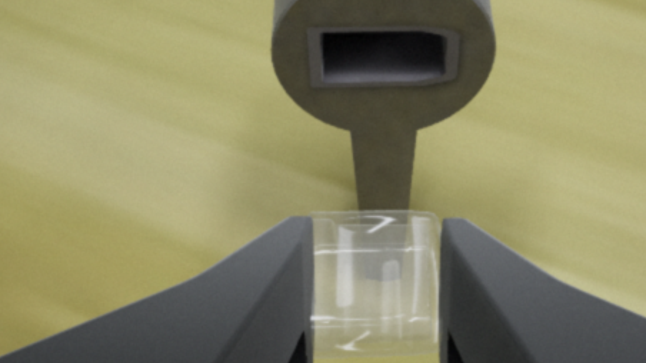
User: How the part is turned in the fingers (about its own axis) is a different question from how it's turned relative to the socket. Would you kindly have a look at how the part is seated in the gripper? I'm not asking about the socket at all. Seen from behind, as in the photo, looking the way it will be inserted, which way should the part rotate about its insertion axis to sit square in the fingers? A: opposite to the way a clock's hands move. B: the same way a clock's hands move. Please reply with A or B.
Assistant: B

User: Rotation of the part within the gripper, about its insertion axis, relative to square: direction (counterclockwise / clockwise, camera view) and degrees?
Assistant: counterclockwise, 2°

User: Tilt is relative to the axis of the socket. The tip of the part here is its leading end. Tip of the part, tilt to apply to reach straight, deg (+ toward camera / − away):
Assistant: -6°

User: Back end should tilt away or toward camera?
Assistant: toward

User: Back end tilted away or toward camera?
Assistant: away

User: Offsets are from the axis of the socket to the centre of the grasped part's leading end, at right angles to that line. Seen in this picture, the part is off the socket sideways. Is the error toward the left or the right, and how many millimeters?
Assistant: Toward the left, 1.9 mm

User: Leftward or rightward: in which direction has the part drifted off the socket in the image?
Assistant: Leftward

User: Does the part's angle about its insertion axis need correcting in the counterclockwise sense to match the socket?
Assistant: No.

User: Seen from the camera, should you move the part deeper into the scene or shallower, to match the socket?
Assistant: Deeper
